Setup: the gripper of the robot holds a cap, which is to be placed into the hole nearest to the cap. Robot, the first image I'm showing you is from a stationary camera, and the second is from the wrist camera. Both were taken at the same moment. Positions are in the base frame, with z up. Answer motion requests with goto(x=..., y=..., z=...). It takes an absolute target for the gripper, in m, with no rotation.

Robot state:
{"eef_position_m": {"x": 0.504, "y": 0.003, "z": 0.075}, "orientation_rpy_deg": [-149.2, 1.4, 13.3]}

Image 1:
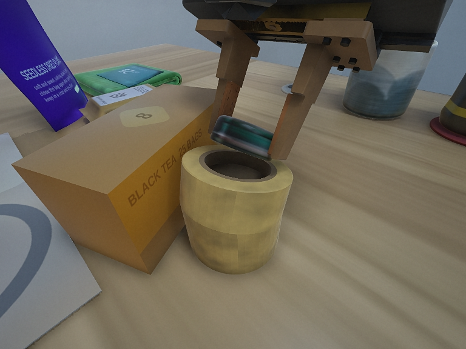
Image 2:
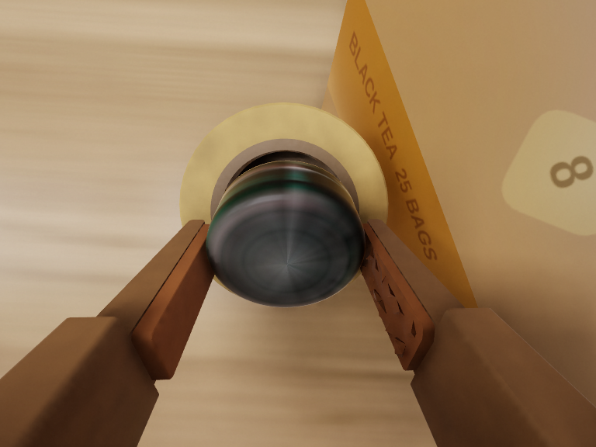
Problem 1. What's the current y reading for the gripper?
0.003 m
